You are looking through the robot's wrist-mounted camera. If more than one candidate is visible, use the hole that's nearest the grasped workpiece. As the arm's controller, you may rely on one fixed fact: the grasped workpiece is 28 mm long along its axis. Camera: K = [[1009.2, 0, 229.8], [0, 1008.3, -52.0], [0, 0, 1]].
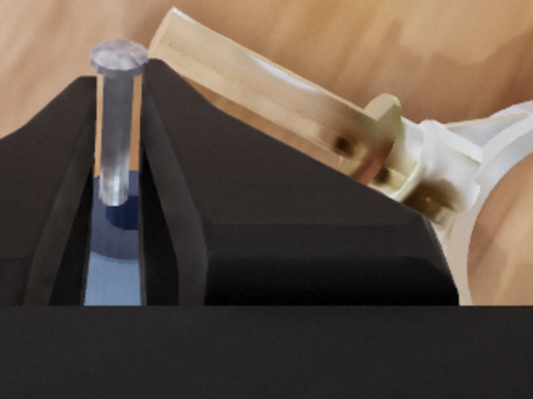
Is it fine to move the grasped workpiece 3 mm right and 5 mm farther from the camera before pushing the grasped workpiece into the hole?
Not yet. Swing the grasped workpiece's tail end 2° farther from the camera, pivoting on its leading end. Then make that move, and push it straight in.
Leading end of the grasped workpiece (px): x=113, y=196
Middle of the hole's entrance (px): x=132, y=212
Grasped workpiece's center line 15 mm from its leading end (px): x=116, y=118
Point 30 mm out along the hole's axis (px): x=139, y=54
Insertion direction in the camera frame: [-0.08, 0.91, 0.41]
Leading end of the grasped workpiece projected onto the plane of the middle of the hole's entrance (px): x=111, y=231
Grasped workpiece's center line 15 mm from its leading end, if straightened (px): x=116, y=116
